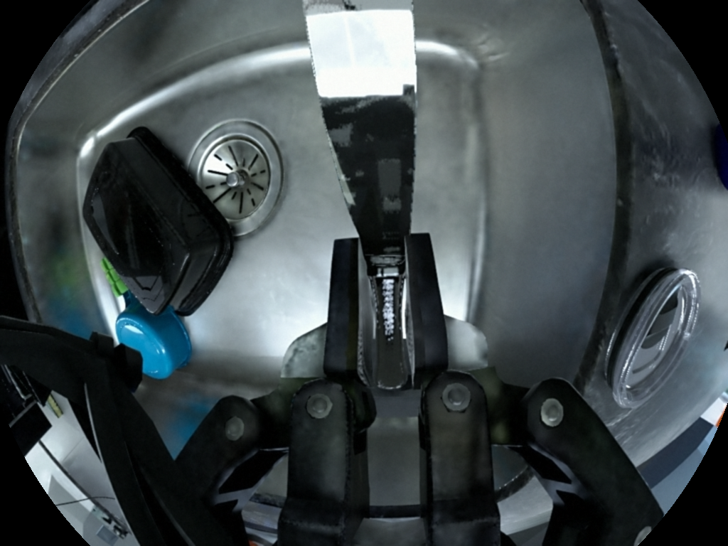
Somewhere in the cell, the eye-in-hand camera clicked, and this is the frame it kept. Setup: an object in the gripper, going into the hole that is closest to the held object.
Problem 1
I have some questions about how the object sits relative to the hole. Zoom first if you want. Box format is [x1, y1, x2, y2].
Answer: [320, 330, 440, 450]
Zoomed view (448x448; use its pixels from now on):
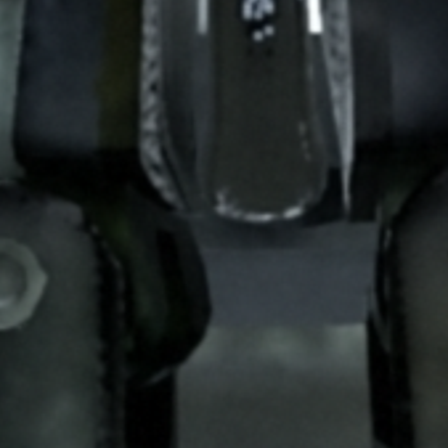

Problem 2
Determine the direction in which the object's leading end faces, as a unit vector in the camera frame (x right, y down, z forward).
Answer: [0.09, 0.67, 0.74]

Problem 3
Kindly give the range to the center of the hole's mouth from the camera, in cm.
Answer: 18.6 cm

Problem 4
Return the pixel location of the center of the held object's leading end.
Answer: (262,201)

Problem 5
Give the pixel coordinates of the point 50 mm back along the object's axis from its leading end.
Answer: (260,82)

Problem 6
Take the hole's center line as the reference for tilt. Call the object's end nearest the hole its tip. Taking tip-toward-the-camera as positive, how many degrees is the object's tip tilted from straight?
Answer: -2 degrees

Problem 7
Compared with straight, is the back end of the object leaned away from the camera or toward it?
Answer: Toward the camera

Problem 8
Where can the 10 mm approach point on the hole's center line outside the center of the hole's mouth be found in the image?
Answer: (296,174)

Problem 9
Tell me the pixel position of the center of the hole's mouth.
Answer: (293,195)

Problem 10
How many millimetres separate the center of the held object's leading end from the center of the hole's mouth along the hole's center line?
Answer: 7.3 mm

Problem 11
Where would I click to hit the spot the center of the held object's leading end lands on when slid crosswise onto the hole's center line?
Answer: (295,180)

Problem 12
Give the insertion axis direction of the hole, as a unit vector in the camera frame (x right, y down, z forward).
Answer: [0.07, 0.70, 0.71]

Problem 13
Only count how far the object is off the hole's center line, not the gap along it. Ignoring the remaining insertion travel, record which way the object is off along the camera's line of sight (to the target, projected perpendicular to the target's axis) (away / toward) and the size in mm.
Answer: Toward, 4.4 mm

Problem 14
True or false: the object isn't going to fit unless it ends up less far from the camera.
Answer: False

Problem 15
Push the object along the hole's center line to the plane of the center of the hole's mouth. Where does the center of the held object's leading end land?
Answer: (261,215)
